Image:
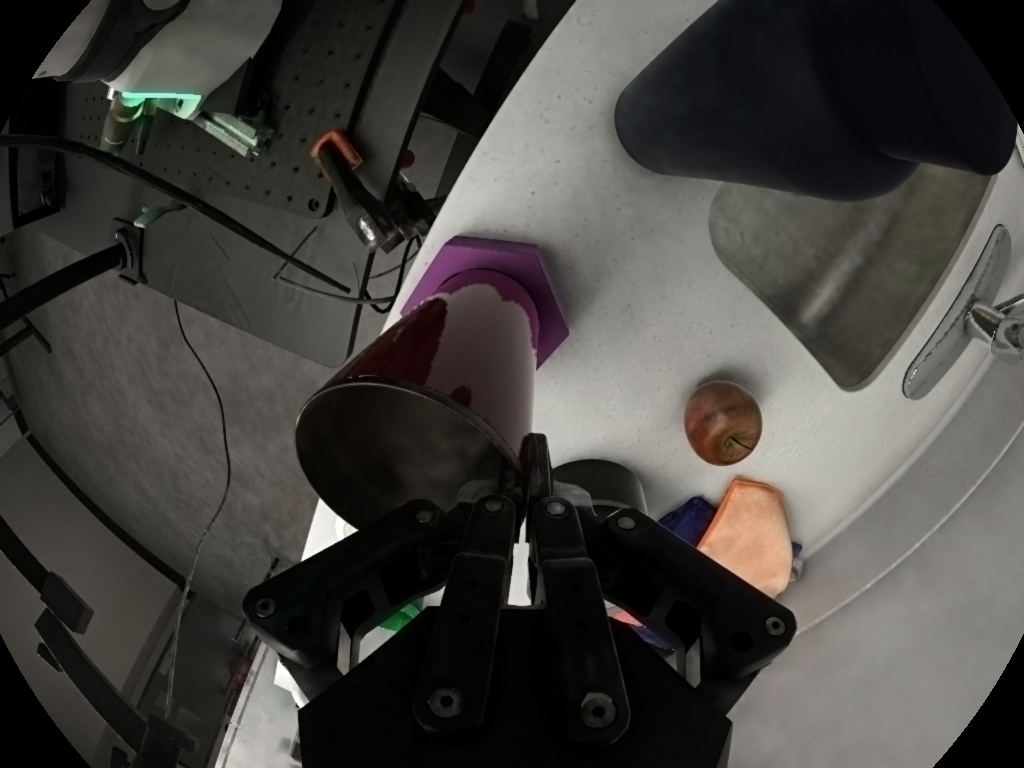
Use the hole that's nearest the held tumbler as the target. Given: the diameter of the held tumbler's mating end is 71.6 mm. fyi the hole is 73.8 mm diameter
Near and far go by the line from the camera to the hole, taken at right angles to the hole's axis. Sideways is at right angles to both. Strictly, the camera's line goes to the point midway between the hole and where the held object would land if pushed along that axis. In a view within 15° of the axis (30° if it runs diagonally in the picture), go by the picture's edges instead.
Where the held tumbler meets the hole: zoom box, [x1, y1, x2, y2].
[310, 170, 660, 520]
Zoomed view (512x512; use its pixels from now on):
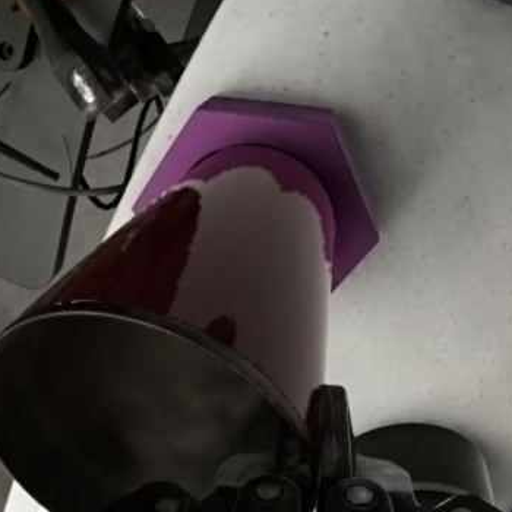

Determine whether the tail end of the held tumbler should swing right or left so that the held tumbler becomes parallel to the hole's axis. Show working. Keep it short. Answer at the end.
Leading end at (255, 221)
50 mm back along its center line: (226, 276)
If it were straight, that would be at (235, 273)
The difference has a component of 7.0 px left
At about 2.78 px/mm, that's 7.0 / 2.78 = 2.5 mm
Its tail end leans asin(2.5 / 50) = 3° that way, so its leading end points right
Answer: Right

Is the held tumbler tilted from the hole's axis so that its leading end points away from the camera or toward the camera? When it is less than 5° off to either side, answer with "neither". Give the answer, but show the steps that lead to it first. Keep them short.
Leading end at (255, 221)
50 mm back along its center line: (226, 276)
If it were straight, that would be at (235, 273)
The difference has a component of 6.8 px away from the camera
At about 2.43 px/mm, that's 6.8 / 2.43 = 2.8 mm
Its tail end leans asin(2.8 / 50) = 3° that way, so its leading end points toward the camera
Answer: neither

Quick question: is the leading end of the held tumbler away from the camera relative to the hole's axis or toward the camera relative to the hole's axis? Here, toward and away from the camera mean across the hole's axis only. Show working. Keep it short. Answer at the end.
Leading end at (255, 221), hole at (252, 223)
Gap along the axis ≈ 4.1 mm
Pushed straight in, it lands at (256, 217)
Its miss has a component of 6.9 px toward the camera
Scale that way ≈ 2.07 px/mm
Offset = 6.9 / 2.07 = 3.3 mm
Answer: Toward
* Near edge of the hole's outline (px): (282, 149)
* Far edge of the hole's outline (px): (226, 290)
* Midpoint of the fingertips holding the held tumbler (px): (313, 414)
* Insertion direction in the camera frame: [0.08, -0.51, 0.85]
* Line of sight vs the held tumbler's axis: 27°
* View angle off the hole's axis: 24°
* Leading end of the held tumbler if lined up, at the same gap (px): (251, 227)
